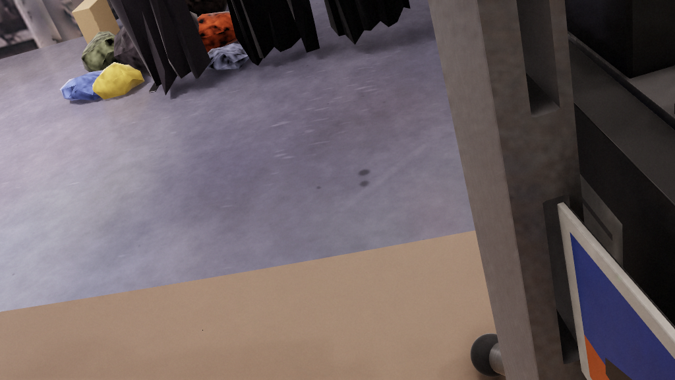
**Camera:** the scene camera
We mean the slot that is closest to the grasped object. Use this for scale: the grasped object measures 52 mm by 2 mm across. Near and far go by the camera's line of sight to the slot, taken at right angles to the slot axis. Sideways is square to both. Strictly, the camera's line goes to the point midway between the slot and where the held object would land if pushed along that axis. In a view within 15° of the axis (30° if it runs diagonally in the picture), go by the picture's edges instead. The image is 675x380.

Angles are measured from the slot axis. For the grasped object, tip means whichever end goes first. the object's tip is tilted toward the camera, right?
no

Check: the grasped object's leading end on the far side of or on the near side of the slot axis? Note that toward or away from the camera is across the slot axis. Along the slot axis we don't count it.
near side

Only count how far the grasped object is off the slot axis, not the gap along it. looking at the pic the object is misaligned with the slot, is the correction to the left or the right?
to the left
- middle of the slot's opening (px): [566, 287]
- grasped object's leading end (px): [573, 292]
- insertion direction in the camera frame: [-0.13, -0.53, 0.84]
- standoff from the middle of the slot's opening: 3.7 mm
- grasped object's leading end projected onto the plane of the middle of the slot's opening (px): [567, 282]
